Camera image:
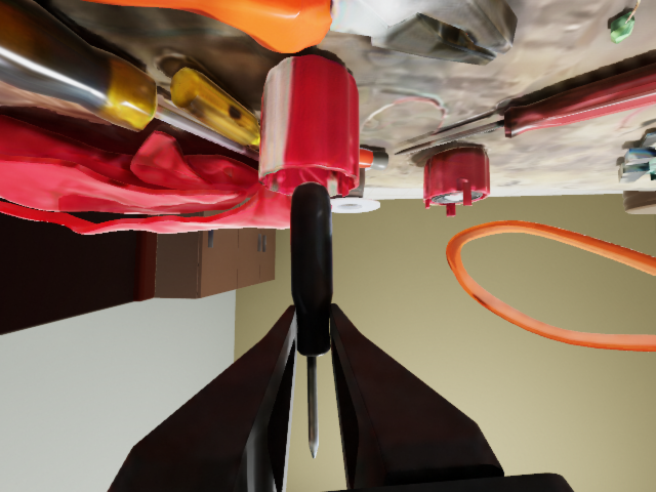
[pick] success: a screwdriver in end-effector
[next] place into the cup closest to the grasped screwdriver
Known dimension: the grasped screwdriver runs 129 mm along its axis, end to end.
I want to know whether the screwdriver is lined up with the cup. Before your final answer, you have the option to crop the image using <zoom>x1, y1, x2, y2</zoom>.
<zoom>190, 120, 410, 340</zoom>
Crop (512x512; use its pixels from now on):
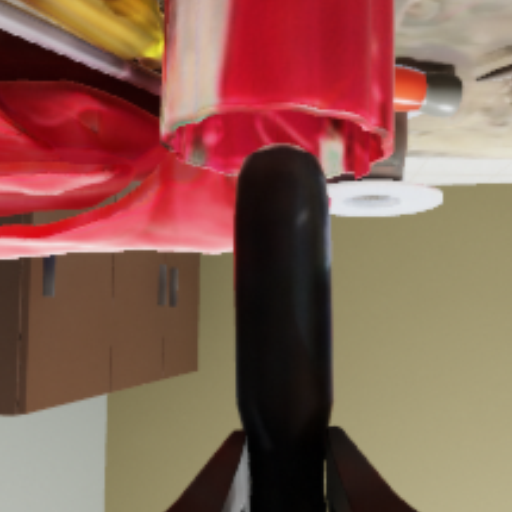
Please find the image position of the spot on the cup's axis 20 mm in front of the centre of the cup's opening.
(279,240)
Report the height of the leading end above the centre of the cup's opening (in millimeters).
0.8 mm
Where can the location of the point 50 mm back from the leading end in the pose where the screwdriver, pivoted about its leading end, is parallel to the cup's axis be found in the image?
(279,384)
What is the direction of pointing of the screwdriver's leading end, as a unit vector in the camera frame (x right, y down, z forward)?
[-0.03, -1.00, 0.07]
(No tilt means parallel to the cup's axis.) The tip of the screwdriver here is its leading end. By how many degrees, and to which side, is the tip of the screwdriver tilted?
2° to the left
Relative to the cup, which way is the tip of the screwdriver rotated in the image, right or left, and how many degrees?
Left, 2 degrees
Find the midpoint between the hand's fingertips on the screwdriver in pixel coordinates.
(287,451)
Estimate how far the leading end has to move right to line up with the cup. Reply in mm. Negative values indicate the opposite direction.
-0.3
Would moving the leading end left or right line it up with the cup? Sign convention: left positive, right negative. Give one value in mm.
+0.3
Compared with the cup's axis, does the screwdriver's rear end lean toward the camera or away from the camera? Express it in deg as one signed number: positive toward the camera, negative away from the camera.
+1
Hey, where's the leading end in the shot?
(281,150)
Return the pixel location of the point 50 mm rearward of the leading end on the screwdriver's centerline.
(286,384)
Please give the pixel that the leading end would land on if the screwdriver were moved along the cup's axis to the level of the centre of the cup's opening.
(281,147)
